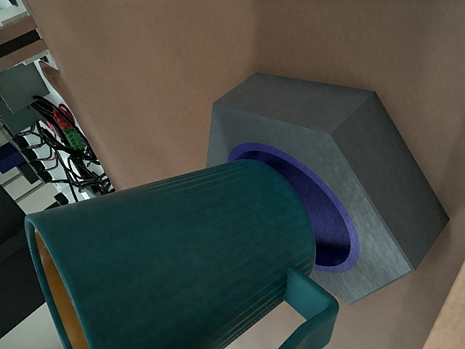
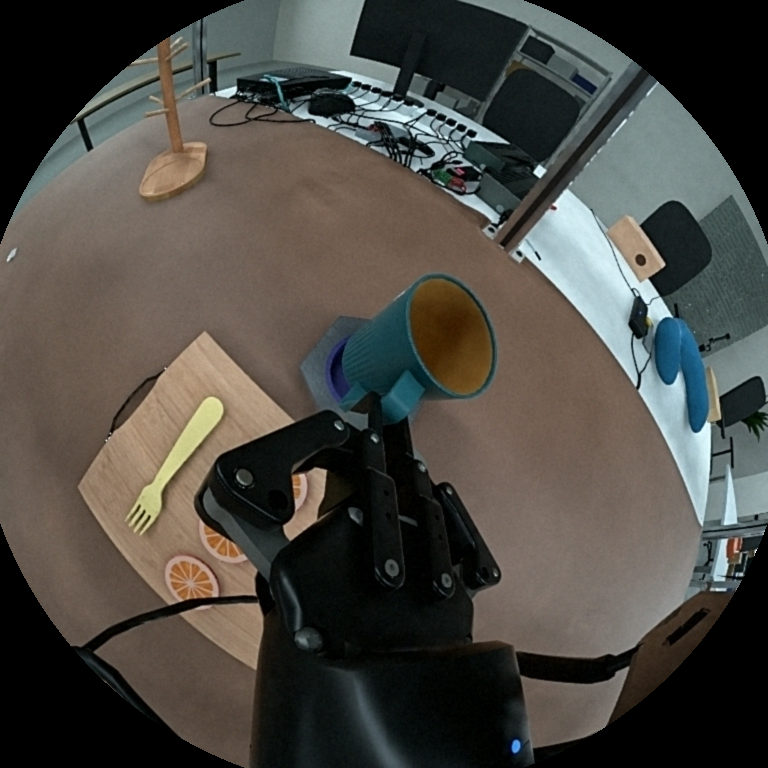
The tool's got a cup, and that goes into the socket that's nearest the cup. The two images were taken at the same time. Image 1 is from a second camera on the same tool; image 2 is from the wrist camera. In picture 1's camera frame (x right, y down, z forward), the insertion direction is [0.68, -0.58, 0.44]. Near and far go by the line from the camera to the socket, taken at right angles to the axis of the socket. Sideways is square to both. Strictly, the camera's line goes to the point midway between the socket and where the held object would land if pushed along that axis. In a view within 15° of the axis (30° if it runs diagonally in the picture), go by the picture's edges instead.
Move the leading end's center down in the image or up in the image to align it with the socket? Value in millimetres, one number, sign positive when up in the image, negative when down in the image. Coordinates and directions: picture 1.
-3.2
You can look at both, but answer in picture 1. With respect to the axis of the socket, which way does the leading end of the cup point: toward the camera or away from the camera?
away
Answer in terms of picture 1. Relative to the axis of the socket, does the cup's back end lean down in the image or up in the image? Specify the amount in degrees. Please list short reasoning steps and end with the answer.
Leading end at (263, 224)
50 mm back along its center line: (178, 266)
If it were straight, that would be at (190, 296)
The difference has a component of 29.2 px up in the image
At about 2.31 px/mm, that's 29.2 / 2.31 = 12.6 mm
Its back end leans asin(12.6 / 50) = 15° that way, so its leading end points down in the image
Answer: up, 15°
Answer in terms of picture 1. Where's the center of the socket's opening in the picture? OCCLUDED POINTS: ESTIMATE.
(285, 211)
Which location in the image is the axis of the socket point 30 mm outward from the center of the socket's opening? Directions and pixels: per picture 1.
(246, 250)
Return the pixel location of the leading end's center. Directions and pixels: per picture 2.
(377, 365)
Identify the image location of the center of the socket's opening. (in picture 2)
(370, 372)
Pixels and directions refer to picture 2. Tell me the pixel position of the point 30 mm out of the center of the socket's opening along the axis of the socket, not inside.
(378, 360)
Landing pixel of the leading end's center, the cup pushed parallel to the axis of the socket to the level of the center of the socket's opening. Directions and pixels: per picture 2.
(373, 371)
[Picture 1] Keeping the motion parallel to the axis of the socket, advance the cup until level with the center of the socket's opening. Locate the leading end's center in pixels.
(280, 207)
